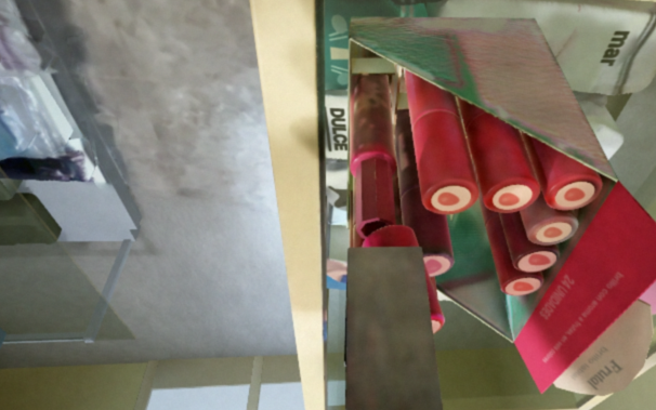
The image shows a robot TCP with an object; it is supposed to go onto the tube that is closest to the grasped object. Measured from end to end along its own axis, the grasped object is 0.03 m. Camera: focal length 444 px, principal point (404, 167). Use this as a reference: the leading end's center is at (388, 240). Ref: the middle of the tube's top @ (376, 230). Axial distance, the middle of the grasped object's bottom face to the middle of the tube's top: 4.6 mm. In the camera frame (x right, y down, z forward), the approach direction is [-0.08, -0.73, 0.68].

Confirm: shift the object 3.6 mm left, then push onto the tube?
No. Swing the object's tail end 11.2° left, pivoting on its leading end. Then make that move, and slide it straight on.
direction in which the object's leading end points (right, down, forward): [-0.27, -0.73, 0.63]
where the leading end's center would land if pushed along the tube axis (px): (387, 228)
